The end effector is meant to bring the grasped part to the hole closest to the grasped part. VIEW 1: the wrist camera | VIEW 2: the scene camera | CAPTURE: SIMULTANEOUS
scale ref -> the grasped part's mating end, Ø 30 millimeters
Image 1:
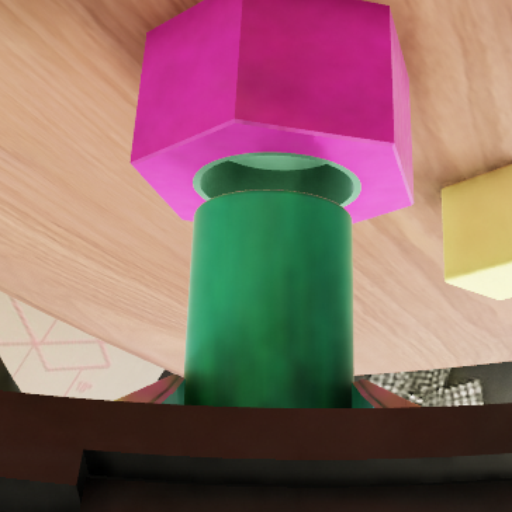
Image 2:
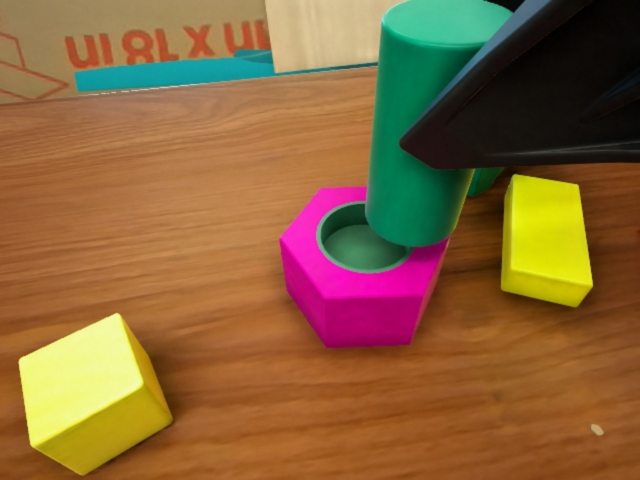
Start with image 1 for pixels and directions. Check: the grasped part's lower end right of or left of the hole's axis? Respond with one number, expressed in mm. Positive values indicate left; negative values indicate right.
1
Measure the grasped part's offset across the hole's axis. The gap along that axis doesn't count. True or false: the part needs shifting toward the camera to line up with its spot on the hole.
False
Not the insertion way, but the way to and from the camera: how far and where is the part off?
14 mm too close to the camera
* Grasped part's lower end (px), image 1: (273, 217)
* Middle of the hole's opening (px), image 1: (276, 188)
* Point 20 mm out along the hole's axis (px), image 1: (273, 278)
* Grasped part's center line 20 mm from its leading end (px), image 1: (269, 319)
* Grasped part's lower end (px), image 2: (410, 214)
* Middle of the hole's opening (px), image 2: (365, 234)
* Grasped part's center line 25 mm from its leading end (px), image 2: (421, 151)
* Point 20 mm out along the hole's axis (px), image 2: (369, 191)
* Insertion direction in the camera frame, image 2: [0.03, 0.68, 0.74]
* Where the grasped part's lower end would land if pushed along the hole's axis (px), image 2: (405, 239)
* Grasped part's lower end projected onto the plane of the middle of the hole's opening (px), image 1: (275, 159)
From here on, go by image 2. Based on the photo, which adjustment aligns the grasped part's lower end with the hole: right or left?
Left
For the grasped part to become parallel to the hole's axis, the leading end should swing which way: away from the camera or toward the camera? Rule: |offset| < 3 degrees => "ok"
ok
